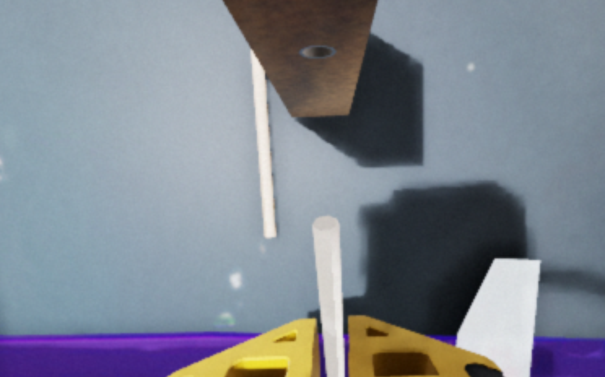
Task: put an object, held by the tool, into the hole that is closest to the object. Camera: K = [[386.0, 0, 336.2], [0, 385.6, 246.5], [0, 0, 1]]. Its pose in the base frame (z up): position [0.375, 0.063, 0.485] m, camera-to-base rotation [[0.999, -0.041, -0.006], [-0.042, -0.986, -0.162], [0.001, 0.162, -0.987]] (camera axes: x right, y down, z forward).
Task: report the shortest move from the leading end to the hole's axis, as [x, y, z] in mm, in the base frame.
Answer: [-0.2, 0.0, -5.3]
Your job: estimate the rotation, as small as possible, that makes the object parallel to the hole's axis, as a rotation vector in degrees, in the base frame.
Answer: [-32, 0, 0]
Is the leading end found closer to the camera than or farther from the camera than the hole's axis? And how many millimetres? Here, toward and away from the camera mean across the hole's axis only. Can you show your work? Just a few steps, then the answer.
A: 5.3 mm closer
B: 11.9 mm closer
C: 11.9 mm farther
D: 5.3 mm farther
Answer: Leading end at [325, 222], hole at [317, 52]
Gap along the axis ≈ 31.0 mm
Pushed straight in, it lands at [317, 41]
Its miss has a component of 10.4 px closer to the camera
Scale that way ≈ 1.98 px/mm
Offset = 10.4 / 1.98 = 5.3 mm
Final answer: A
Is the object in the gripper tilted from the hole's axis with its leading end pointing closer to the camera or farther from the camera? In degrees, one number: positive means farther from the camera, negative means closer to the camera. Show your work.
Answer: If it were straight, the object would be seen about 96° from end-on
It's seen about 128° from end-on
Its tail end leans 128 - 96 = 32° farther from the camera, so its leading end points closer to the camera
Final answer: -32
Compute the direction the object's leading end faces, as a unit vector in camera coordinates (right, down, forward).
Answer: [-0.03, -0.75, -0.67]
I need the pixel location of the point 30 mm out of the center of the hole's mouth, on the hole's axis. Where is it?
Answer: [325, 215]
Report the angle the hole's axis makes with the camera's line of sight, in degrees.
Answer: 72°
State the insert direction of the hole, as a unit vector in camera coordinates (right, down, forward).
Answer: [-0.04, -0.99, -0.16]
